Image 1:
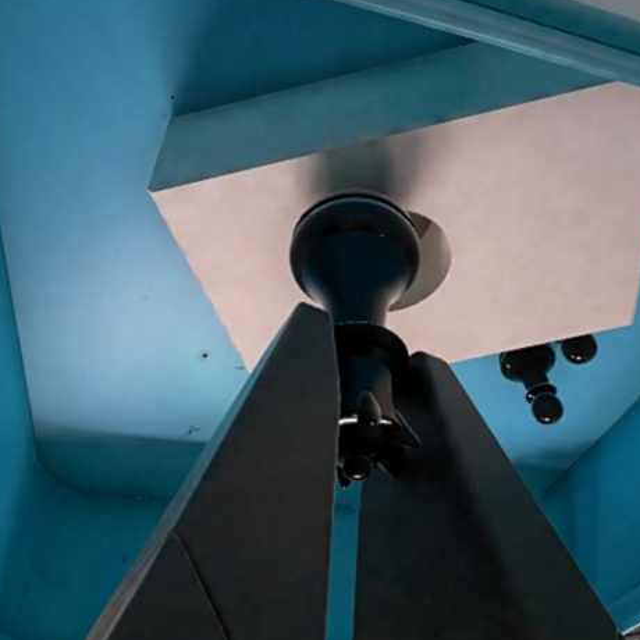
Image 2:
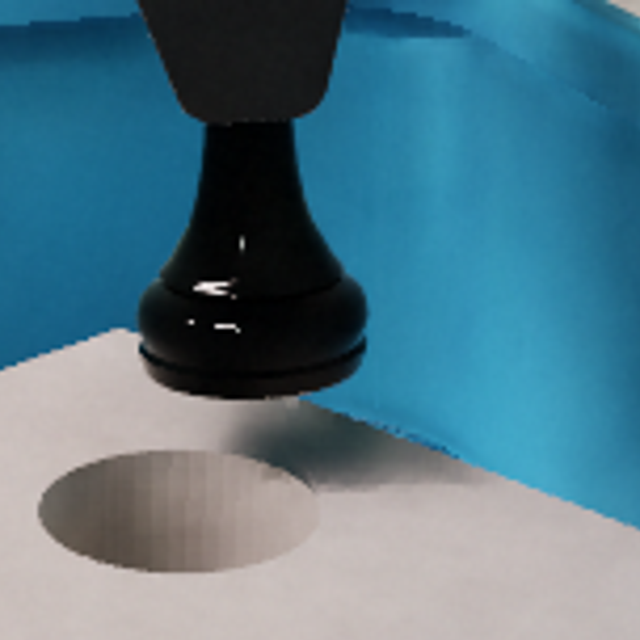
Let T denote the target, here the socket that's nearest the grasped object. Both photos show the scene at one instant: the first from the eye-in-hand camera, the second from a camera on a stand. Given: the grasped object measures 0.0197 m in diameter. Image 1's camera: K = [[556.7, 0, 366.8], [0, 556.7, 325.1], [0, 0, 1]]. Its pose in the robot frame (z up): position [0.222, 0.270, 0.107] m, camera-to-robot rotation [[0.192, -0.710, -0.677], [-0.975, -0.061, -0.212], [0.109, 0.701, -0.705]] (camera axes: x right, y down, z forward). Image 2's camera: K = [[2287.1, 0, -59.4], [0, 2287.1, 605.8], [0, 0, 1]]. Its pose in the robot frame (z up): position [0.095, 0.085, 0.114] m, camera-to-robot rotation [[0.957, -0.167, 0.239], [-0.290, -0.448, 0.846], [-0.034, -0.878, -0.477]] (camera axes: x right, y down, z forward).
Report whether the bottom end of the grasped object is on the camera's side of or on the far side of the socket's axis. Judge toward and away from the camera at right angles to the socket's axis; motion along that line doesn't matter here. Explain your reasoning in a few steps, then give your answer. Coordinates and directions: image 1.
Image 1: leading end at [355, 240], socket at [387, 265]
Image 2: leading end at [252, 366], socket at [178, 508]
Let g be the gap along the axis, d the offset away from image 1's camera, and s the offset to the right in image 1
s ≈ -4.6 mm
In image 1 it looks -4.8 mm out along the axis: 0.64 g + 0.77 d + 0.03 s = -4.8
In image 2 it looks 12.4 mm out along the axis: 0.9 g - 0.3 d - 0.32 s = 12.4
Solving: g = 7.9 mm, d = -12.6 mm
So: camera's side
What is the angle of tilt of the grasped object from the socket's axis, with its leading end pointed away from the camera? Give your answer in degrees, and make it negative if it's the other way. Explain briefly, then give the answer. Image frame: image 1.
Leading end at [355, 240]
30 mm back along its center line: [356, 392]
If it were straight, that would be at [378, 391]
The difference has a component of 2.8 px towards the camera
At about 5.29 px/mm, that's 2.8 / 5.29 = 0.5 mm
Its back end leans asin(0.5 / 30) = 1° that way, so its leading end points away from the camera
So: 1
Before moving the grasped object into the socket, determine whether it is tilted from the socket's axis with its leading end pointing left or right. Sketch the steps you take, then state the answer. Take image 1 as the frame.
Leading end at [355, 240]
30 mm back along its center line: [356, 392]
If it were straight, that would be at [378, 391]
The difference has a component of 21.4 px left
At about 8.47 px/mm, that's 21.4 / 8.47 = 2.5 mm
Its back end leans asin(2.5 / 30) = 5° that way, so its leading end points right
So: right
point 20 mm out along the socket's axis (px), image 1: [404, 344]
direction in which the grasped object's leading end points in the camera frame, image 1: [-0.02, -0.70, 0.71]
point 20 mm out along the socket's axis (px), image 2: [182, 283]
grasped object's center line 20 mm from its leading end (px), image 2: [249, 136]
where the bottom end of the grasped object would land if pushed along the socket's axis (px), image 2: [249, 449]
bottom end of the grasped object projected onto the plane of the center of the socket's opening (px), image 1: [350, 212]
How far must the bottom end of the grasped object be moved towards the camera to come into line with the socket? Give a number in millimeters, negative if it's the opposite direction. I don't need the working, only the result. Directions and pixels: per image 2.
12.0
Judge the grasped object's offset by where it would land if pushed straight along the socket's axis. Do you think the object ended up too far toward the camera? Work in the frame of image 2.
No
